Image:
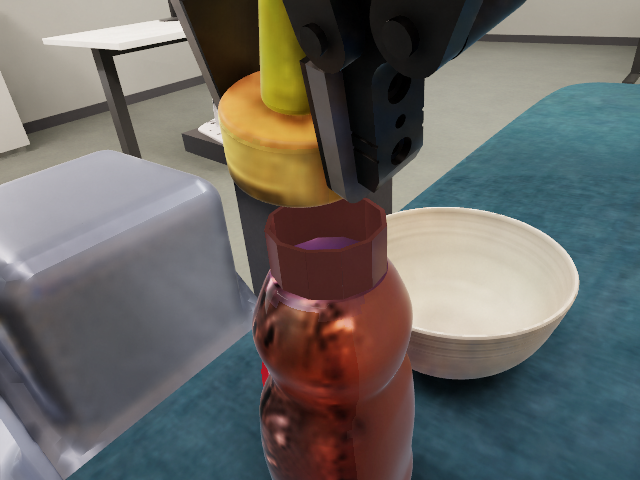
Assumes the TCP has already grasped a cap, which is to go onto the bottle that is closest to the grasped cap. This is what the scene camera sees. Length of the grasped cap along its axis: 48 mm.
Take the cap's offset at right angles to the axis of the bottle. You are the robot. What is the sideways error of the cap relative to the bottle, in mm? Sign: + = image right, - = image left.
-5.1 mm

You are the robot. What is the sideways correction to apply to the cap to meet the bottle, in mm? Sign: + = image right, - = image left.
+5.1 mm

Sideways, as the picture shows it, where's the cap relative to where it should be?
Too far left

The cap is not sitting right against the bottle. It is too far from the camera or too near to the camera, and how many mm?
Too far from the camera, by 6.0 mm.

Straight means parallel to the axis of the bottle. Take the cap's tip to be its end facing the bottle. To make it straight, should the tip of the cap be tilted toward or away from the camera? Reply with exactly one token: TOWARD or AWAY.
TOWARD

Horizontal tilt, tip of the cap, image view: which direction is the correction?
Right
